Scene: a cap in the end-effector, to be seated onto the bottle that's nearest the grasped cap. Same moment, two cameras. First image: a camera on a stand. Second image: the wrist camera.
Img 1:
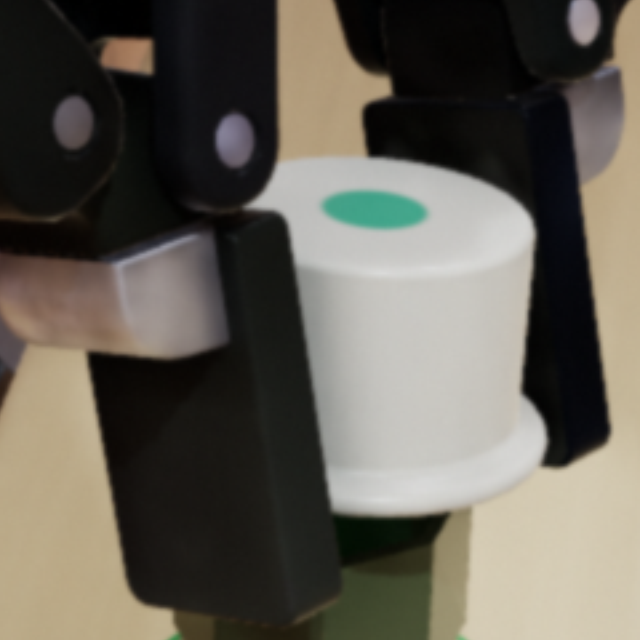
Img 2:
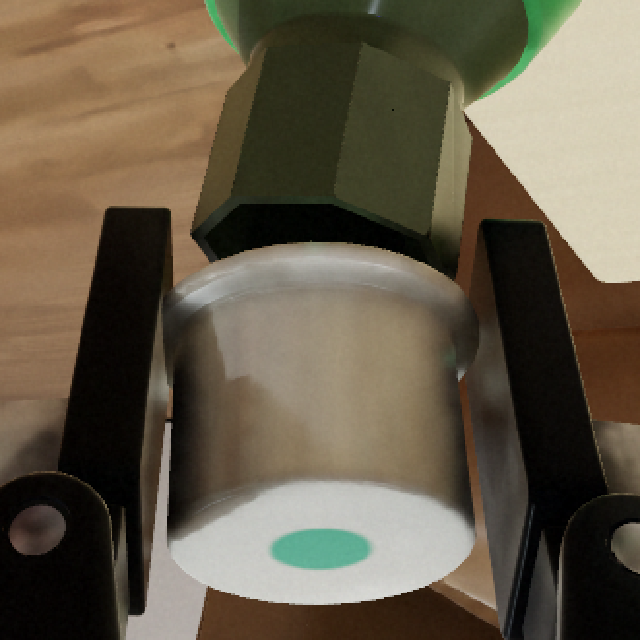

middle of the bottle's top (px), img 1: (322, 473)
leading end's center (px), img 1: (358, 436)
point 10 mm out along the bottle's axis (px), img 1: (324, 393)
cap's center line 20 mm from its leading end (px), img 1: (373, 243)
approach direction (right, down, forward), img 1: [-0.07, 0.80, 0.59]
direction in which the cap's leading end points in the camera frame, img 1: [-0.10, 0.92, 0.38]
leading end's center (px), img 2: (312, 333)
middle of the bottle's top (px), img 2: (320, 261)
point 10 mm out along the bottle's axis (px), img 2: (304, 346)
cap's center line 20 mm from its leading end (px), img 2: (320, 514)
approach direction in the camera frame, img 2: [0.21, -0.78, 0.59]
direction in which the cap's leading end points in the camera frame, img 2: [0.00, -0.72, 0.70]
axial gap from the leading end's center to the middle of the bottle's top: 0.0067 m
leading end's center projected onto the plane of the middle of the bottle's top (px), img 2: (322, 278)
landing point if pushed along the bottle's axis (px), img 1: (356, 489)

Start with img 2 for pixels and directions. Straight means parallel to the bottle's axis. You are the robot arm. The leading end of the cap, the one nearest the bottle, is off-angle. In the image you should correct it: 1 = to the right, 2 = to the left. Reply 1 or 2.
1

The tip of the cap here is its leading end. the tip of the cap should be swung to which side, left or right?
right

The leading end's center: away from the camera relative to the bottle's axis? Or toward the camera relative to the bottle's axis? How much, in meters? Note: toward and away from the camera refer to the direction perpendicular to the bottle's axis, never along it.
away, 0.0040 m

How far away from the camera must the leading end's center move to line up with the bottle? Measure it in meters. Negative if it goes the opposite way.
-0.0040

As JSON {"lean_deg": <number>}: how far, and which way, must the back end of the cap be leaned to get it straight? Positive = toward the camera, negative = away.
{"lean_deg": -8}

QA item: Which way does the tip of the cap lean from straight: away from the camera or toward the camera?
The tip leans 8° away from the camera.
